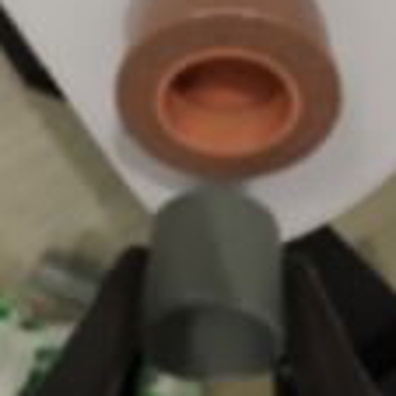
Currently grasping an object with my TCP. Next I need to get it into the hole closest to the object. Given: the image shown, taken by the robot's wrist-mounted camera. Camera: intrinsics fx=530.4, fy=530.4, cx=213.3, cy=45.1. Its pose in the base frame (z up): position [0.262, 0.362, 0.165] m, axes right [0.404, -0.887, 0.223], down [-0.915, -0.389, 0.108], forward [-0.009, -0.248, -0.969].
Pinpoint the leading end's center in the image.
(214, 234)
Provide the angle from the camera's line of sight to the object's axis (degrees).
51.6°
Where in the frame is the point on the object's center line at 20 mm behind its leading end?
(210, 333)
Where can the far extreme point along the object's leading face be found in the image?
(213, 274)
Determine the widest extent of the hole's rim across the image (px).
130 px
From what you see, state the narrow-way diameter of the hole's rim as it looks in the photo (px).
96 px
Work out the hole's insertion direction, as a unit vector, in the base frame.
[0.55, 0.00, -0.84]
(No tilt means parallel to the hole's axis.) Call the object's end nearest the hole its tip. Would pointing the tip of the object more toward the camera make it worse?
No
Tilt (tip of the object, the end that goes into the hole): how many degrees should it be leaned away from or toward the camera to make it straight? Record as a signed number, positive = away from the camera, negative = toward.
-4.3°
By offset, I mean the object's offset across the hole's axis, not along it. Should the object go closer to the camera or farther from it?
Closer
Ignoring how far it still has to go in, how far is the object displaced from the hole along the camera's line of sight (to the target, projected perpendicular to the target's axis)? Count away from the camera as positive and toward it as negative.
+10 mm
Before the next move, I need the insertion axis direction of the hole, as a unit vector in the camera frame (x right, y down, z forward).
[0.03, -0.59, 0.81]
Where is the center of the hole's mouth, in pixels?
(227, 107)
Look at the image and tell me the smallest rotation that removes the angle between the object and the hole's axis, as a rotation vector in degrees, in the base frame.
[2, -4, 1]
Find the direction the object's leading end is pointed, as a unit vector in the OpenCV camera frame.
[0.04, -0.53, 0.85]
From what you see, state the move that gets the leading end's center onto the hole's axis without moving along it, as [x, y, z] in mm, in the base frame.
[8.3, 2.9, 5.4]
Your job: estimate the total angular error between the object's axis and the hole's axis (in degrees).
4.3°
